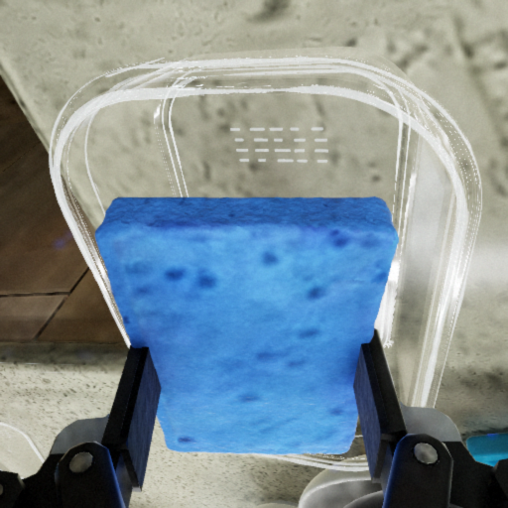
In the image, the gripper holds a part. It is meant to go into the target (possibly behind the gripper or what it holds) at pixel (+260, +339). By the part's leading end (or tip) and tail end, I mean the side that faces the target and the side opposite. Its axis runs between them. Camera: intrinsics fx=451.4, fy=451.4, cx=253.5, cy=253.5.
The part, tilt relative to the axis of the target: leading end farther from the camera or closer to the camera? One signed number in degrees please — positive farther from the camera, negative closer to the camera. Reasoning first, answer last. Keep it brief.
Leading end at (254, 335)
10 mm back along its center line: (253, 360)
If it were straight, that would be at (247, 359)
The difference has a component of 0.7 px closer to the camera
At about 1.8 px/mm, that's 0.7 / 1.8 = 0.4 mm
Its tail end leans asin(0.4 / 10) = 2° that way, so its leading end points farther from the camera
Final answer: 2

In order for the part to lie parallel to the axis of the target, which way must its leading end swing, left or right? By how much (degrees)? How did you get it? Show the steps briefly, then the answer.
Leading end at (254, 335)
10 mm back along its center line: (253, 360)
If it were straight, that would be at (247, 359)
The difference has a component of 6.4 px right
At about 3.16 px/mm, that's 6.4 / 3.16 = 2.0 mm
Its tail end leans asin(2.0 / 10) = 12° that way, so its leading end points left
Final answer: 12° right

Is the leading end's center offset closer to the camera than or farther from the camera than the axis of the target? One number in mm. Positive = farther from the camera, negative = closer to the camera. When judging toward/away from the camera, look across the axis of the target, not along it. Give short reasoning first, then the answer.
Leading end at (254, 335), target at (260, 339)
Gap along the axis ≈ 9.8 mm
Pushed straight in, it lands at (261, 313)
Its miss has a component of 25.4 px closer to the camera
Scale that way ≈ 1.73 px/mm
Offset = 25.4 / 1.73 = 14.7 mm
Final answer: -14.7

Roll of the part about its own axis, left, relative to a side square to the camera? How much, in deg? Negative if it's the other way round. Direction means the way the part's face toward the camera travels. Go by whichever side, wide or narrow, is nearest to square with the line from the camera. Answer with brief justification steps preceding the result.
Across its leading end, its midline runs from (148, 334) to (363, 335)
Square to the camera, that would run from (147, 330) to (362, 339)
So it's rolled about 3° left
Final answer: 3

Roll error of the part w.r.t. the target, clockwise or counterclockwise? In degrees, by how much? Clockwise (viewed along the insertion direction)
5° clockwise

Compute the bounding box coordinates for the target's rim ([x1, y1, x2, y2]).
[62, 94, 455, 467]

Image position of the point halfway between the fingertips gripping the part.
(254, 340)

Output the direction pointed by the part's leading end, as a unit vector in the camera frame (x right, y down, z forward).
[0.03, -0.66, 0.75]
